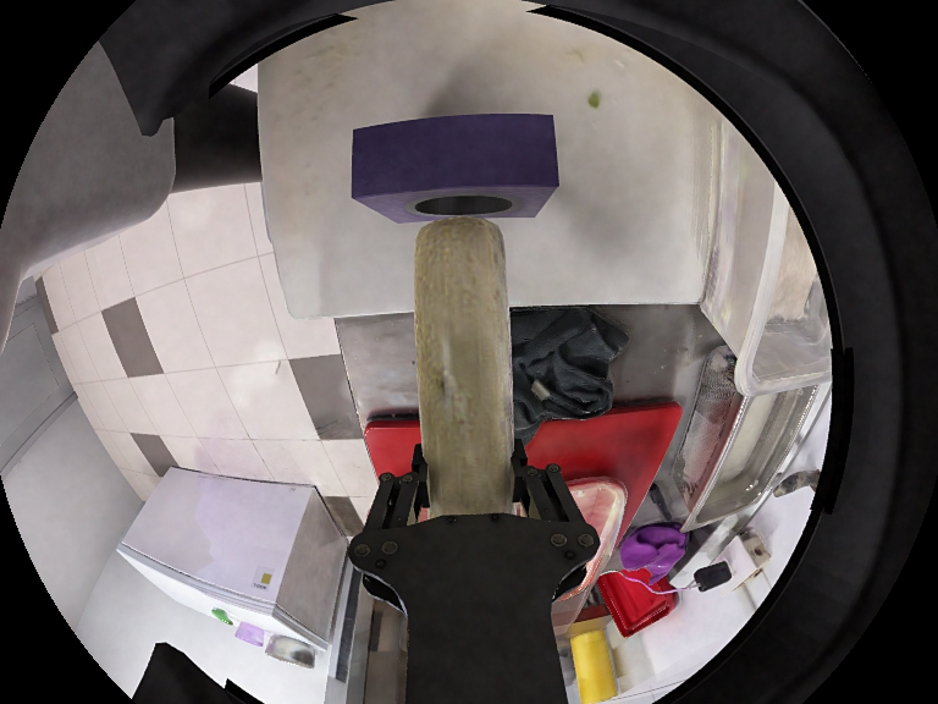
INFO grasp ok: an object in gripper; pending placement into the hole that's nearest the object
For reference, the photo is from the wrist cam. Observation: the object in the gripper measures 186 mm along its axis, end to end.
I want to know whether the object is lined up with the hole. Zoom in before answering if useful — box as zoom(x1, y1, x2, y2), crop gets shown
zoom(230, 160, 640, 570)
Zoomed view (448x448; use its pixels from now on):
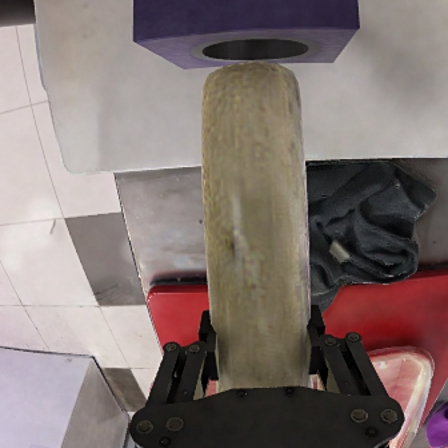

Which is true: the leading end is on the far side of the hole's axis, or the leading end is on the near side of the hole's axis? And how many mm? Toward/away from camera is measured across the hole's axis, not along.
Hard to tell from this view: probably between 2 mm to the near side and 11 mm to the far side. I'd look again from closer, or from another side.

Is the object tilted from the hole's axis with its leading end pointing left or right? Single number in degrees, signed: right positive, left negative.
0

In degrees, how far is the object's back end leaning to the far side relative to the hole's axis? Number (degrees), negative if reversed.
-12
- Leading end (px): (250, 72)
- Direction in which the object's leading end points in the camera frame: [-0.04, -1.00, 0.00]
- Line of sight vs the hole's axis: 77 deg
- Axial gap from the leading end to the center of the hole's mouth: 10 mm
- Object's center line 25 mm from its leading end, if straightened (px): (252, 125)
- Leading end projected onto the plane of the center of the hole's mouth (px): (250, 51)
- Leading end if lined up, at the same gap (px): (256, 72)
